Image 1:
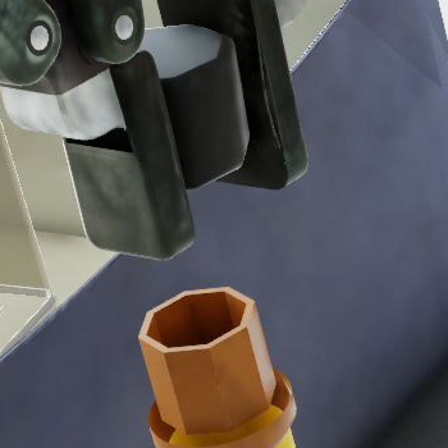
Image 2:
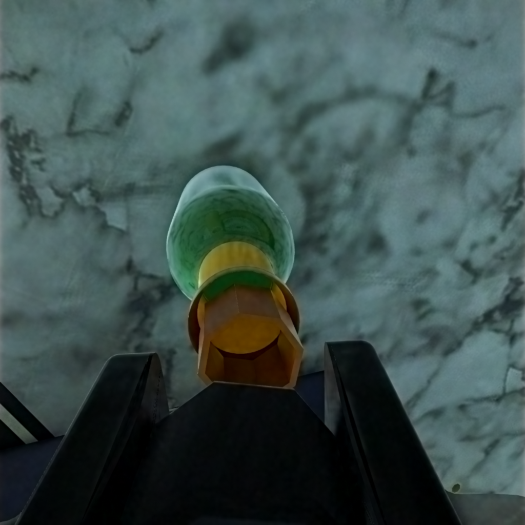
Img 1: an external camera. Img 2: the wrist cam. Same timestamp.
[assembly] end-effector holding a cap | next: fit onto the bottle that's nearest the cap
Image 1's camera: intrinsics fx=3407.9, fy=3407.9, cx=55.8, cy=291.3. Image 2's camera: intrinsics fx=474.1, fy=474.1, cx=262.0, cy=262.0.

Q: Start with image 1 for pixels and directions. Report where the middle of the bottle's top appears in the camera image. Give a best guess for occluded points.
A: (196, 319)
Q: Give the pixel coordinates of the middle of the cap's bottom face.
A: (177, 163)
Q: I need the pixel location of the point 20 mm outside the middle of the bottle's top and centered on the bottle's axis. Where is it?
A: (170, 225)
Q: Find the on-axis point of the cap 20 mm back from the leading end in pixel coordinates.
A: (159, 60)
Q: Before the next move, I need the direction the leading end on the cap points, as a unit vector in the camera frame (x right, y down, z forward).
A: [0.18, 0.88, 0.45]
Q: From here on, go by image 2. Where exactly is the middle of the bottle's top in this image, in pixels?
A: (251, 362)
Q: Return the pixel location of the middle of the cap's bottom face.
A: (243, 460)
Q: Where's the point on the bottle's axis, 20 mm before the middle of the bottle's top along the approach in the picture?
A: (261, 421)
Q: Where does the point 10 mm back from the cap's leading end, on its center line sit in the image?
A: (242, 517)
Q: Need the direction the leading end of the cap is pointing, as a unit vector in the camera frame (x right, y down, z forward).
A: [-0.02, -0.27, 0.96]
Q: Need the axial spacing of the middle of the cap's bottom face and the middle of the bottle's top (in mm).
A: 31 mm
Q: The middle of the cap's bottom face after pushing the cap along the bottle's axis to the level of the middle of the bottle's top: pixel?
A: (232, 353)
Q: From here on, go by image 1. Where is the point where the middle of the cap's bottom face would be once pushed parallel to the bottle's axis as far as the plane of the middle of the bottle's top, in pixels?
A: (218, 311)
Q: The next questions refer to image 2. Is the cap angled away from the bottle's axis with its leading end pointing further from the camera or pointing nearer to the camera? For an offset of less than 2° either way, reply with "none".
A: none
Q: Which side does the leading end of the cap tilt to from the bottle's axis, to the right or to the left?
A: right
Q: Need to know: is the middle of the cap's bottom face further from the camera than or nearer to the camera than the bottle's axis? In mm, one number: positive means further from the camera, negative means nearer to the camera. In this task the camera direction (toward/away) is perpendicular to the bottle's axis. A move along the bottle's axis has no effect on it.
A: -2
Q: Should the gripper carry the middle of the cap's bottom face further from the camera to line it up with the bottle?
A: yes
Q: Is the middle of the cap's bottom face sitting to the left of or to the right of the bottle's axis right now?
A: left
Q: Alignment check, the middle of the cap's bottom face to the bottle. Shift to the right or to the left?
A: right
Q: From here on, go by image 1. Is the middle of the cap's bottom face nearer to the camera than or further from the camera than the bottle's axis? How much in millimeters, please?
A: further, 1 mm
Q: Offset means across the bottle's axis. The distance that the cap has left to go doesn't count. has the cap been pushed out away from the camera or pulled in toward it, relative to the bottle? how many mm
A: pushed out away from the camera, 1 mm
